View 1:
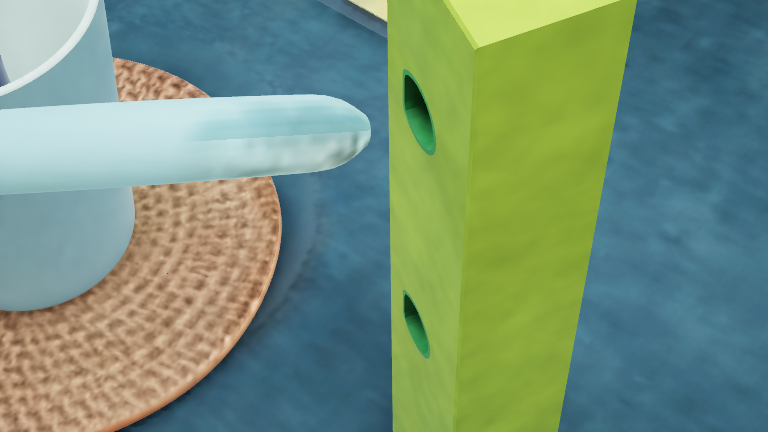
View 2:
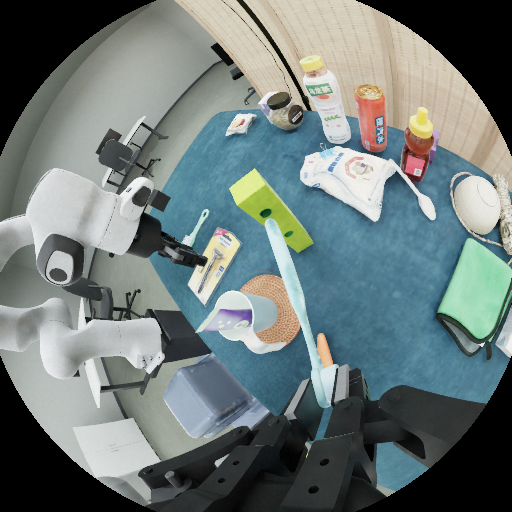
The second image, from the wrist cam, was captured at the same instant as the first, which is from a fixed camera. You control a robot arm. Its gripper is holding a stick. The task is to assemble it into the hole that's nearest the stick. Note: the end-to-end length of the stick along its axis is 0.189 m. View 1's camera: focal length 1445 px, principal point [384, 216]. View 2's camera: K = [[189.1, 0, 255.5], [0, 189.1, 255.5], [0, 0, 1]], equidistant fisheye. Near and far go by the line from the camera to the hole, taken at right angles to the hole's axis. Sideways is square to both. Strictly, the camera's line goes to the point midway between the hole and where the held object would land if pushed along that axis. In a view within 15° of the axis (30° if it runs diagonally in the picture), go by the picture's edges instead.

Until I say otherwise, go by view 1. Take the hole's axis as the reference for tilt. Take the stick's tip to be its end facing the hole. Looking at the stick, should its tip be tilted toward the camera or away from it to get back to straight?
toward
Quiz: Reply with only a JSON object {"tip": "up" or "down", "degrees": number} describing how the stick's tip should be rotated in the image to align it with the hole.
{"tip": "up", "degrees": 13}
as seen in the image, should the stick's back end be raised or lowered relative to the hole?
it should be lowered.
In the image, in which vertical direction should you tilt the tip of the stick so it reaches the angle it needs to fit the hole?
Up
